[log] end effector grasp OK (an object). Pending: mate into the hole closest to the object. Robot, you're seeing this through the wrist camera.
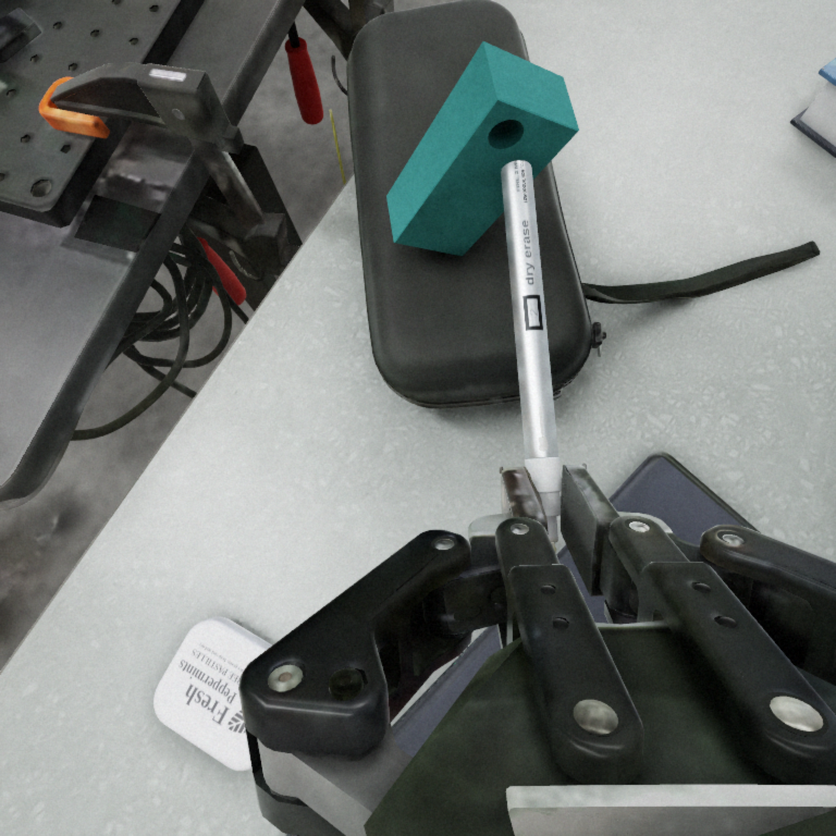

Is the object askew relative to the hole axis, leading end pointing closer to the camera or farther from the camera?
closer

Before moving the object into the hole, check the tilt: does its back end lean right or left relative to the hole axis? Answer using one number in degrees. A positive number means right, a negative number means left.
-8

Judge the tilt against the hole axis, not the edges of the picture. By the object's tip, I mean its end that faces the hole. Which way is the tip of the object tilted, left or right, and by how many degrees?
Right, 8 degrees

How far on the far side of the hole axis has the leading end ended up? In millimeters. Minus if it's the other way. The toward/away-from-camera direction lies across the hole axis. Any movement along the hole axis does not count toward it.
+2.7

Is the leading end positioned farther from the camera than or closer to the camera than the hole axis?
farther

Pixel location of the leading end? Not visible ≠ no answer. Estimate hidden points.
[515, 168]

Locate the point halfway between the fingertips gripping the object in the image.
[542, 497]

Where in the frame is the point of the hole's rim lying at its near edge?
[502, 121]

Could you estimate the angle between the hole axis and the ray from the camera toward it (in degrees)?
48°

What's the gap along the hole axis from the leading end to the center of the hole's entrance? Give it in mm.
12.1 mm

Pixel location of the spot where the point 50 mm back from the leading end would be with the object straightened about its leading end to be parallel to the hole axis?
[548, 297]

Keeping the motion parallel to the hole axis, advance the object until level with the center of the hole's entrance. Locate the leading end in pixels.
[508, 139]
